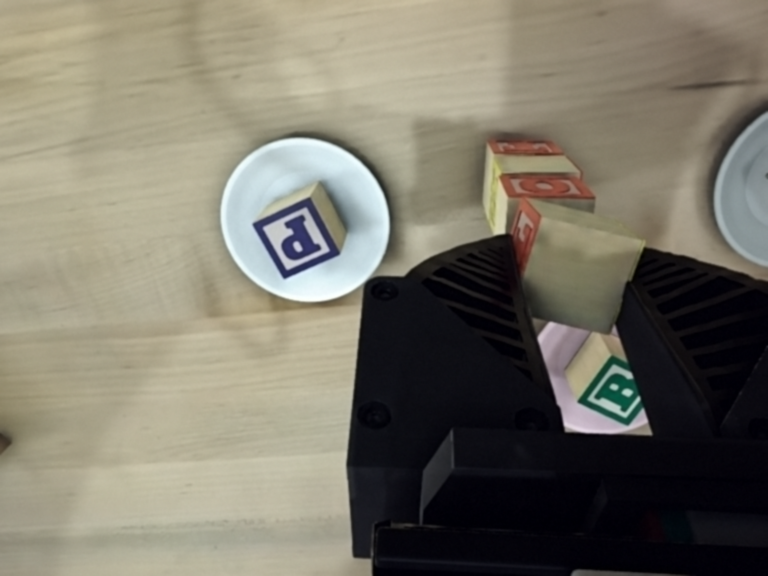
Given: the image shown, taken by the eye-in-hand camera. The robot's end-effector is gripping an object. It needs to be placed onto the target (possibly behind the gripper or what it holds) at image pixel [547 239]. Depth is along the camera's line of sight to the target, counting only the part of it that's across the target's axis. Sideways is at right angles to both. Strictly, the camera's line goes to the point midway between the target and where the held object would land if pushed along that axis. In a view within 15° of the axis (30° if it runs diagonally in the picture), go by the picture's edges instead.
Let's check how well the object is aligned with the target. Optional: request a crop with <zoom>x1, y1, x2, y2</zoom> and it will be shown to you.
<zoom>470, 180, 650, 360</zoom>
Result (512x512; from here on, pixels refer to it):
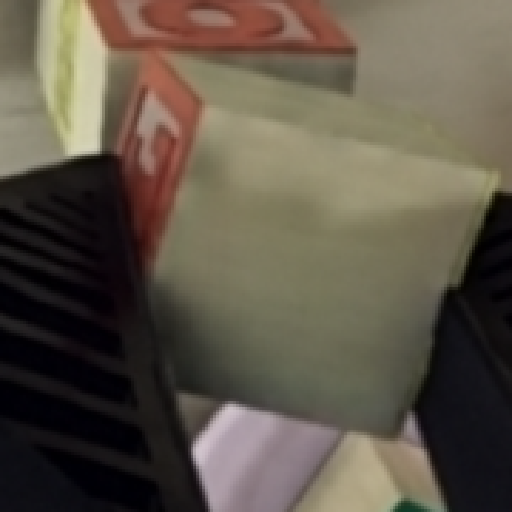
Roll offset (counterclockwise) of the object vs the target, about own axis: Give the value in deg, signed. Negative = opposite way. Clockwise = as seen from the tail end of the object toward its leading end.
-13
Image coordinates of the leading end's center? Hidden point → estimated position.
[238, 201]
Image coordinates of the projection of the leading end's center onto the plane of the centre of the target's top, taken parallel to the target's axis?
[220, 167]
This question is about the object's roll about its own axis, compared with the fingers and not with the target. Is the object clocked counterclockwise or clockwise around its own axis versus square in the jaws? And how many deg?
clockwise, 12 deg
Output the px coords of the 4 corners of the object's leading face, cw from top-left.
[148, 46], [409, 109], [325, 348], [74, 289]
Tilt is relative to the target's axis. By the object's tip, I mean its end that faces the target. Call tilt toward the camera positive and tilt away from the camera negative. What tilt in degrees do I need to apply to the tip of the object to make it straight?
+4°
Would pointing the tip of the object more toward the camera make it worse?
No
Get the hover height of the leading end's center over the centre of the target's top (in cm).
1.18 cm
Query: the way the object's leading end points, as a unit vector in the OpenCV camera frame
[0.04, -0.31, 0.95]
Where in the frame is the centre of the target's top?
[219, 168]
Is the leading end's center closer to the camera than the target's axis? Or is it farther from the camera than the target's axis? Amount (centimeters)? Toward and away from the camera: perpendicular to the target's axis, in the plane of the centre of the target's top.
0.00 cm
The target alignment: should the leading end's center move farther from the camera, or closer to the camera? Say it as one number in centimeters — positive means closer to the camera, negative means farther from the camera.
0.00
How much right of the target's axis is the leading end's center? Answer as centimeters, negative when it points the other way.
0.01
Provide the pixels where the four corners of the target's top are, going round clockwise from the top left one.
[105, 41], [361, 46], [327, 289], [86, 283]
